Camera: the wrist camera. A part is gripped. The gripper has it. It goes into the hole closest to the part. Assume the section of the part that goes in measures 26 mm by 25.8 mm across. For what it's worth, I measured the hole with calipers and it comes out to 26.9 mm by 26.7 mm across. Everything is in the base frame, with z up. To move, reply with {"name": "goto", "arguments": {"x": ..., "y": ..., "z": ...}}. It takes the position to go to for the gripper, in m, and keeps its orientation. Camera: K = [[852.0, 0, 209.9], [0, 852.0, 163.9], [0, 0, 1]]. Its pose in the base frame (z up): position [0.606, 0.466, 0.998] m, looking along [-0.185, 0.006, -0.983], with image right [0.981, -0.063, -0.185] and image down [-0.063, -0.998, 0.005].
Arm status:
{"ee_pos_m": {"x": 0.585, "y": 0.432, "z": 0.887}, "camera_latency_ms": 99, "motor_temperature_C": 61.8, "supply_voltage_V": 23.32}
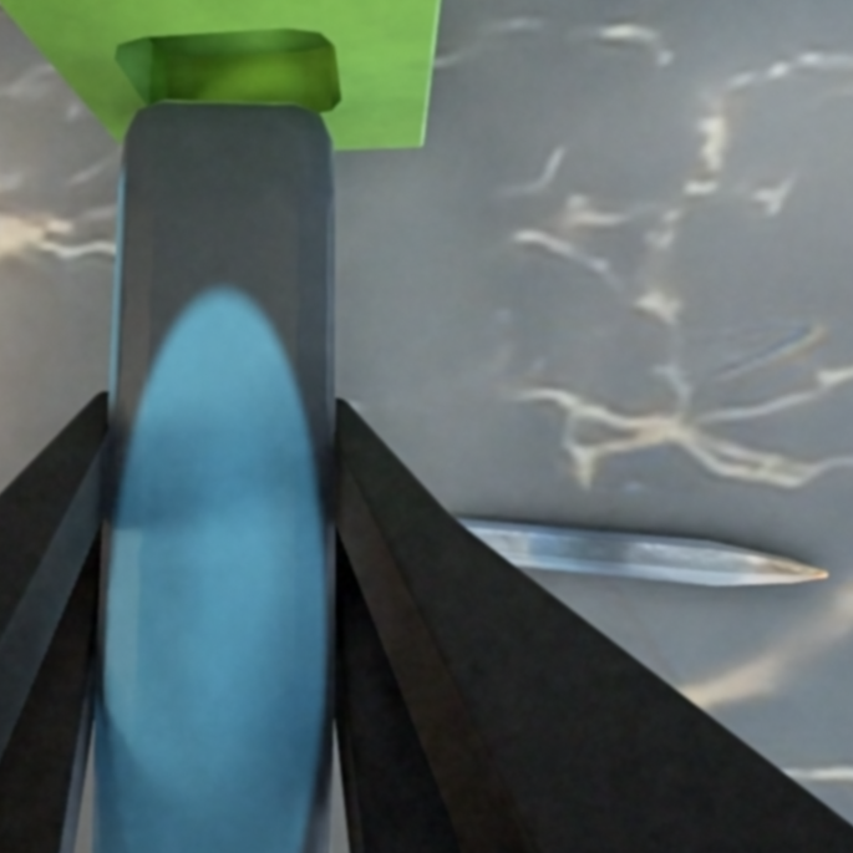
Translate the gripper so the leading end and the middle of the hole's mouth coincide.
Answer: {"name": "goto", "arguments": {"x": 0.586, "y": 0.436, "z": 0.890}}
